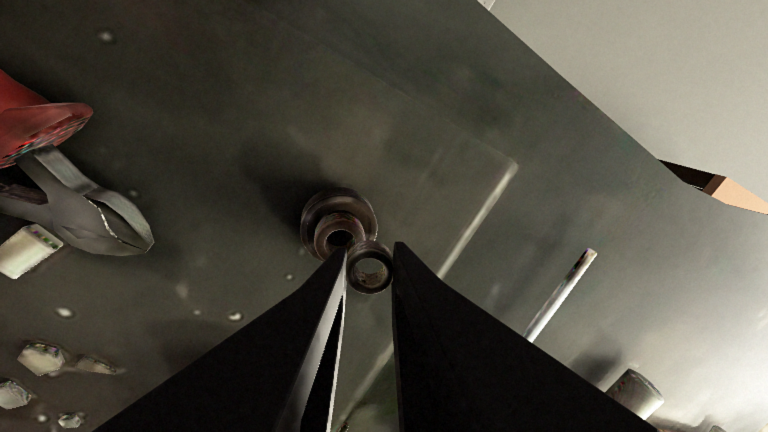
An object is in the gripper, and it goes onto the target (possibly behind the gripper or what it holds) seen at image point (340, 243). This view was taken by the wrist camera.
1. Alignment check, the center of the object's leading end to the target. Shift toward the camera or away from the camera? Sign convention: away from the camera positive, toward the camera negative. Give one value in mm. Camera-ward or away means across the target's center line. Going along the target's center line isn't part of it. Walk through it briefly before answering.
Leading end at (369, 260), target at (340, 243)
Gap along the axis ≈ 12.7 mm
Pushed straight on, it lands at (364, 242)
Its miss has a component of 3.6 px away from the camera
Scale that way ≈ 2.35 px/mm
Offset = 3.6 / 2.35 = 1.5 mm
Answer: -1.5

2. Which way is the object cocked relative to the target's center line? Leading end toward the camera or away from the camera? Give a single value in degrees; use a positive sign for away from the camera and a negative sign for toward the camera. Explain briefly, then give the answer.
If it were straight, the object would be seen about 33° from end-on
It's seen about 27° from end-on
Its tail end leans 33 - 27 = 6° toward the camera, so its leading end points away from the camera
Answer: 6

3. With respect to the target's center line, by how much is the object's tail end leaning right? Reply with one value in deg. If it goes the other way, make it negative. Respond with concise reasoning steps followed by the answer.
Leading end at (369, 260)
10 mm back along its center line: (369, 275)
If it were straight, that would be at (374, 277)
The difference has a component of 4.1 px left
At about 3.22 px/mm, that's 4.1 / 3.22 = 1.3 mm
Its tail end leans asin(1.3 / 10) = 7° that way, so its leading end points right
Answer: -7

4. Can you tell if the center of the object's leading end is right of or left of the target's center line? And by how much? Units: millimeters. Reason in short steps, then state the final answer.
Leading end at (369, 260), target at (340, 243)
Gap along the axis ≈ 12.7 mm
Pushed straight on, it lands at (364, 242)
Its miss has a component of 24.1 px right
Scale that way ≈ 2.7 px/mm
Offset = 24.1 / 2.7 = 8.9 mm
Answer: 8.9 mm right

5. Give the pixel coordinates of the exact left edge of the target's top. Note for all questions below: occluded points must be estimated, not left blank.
(314, 248)

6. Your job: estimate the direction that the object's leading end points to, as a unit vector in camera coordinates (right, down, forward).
[-0.04, -0.33, 0.94]

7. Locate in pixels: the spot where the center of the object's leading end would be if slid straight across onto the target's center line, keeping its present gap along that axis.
(342, 262)

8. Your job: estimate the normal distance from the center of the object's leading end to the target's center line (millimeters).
9.0
